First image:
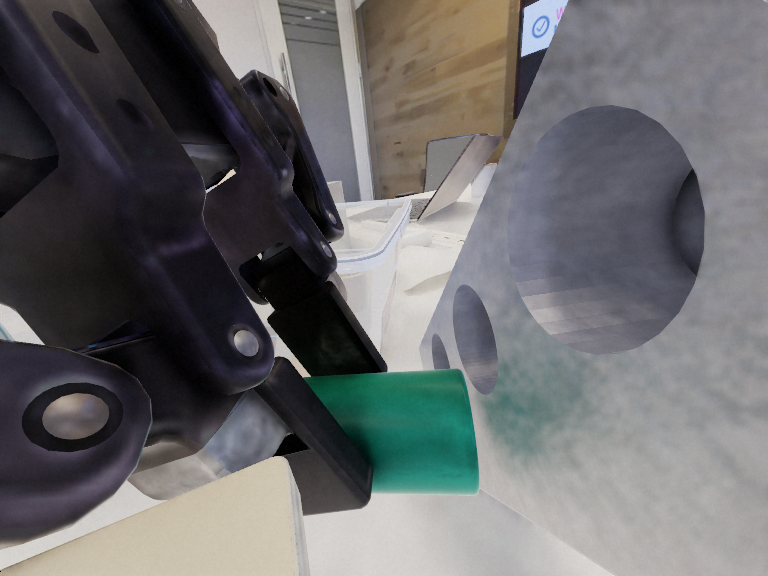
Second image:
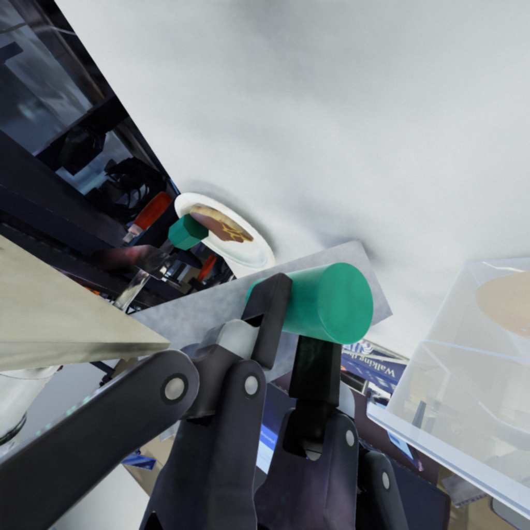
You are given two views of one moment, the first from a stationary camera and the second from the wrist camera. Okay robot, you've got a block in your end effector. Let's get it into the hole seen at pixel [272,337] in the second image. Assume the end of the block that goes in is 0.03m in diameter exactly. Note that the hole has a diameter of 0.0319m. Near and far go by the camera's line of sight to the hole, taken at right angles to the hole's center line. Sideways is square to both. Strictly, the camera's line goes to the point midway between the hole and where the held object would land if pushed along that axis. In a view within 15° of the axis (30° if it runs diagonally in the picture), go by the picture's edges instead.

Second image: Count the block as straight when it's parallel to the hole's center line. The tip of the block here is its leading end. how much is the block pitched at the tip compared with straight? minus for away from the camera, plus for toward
+13°
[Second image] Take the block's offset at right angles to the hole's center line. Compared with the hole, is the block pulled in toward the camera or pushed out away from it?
Pulled in
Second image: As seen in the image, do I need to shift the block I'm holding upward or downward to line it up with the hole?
downward
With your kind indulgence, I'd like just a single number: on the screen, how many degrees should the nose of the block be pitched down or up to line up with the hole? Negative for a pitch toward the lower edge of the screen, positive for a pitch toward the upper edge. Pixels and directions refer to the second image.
-2°
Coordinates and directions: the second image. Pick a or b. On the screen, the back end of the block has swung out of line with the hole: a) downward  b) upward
a
